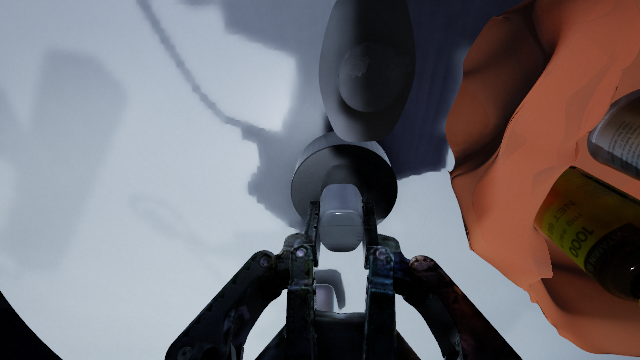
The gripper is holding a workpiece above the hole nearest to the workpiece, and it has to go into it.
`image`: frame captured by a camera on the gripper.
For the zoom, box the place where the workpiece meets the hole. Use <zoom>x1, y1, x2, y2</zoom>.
<zoom>280, 120, 410, 250</zoom>
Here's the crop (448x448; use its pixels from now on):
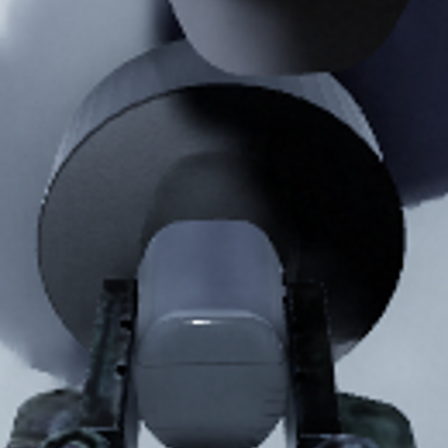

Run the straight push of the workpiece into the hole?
No. Tilt the workpiece's tail end 16.8° toward the camera, pivoting on its leading end. Shift the workpiece 2.3 mm right and 3.7 mm toward the camera. Then push it straight in.
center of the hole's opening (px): [218, 257]
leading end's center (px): [209, 299]
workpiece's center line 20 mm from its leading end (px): [210, 384]
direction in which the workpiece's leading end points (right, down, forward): [0.05, -0.71, 0.70]
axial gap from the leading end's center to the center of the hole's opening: 9.7 mm
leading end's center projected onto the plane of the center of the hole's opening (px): [208, 273]
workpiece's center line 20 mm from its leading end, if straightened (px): [212, 362]
